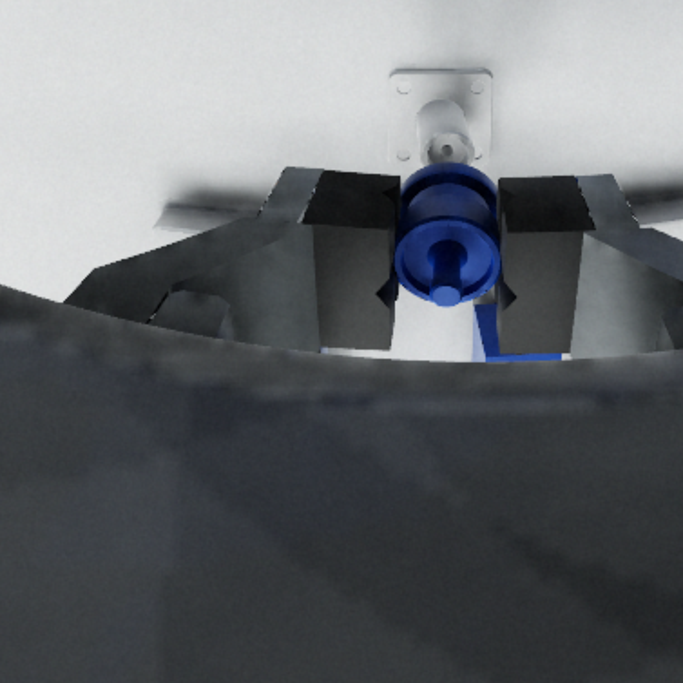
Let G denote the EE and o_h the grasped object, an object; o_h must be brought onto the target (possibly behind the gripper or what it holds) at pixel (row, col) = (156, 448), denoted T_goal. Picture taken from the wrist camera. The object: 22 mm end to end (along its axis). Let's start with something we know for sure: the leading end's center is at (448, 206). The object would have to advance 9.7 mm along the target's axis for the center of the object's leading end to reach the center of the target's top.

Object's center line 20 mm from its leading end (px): (446, 286)
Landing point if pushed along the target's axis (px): (443, 177)

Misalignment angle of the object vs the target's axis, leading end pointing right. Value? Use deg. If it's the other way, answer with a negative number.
+6

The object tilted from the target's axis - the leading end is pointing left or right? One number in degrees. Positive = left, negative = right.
-6

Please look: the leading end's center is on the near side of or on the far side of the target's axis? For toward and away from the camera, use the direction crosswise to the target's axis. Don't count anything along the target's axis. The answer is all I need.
Far side

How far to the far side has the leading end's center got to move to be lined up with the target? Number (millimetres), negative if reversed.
-3.5
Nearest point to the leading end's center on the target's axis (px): (454, 183)
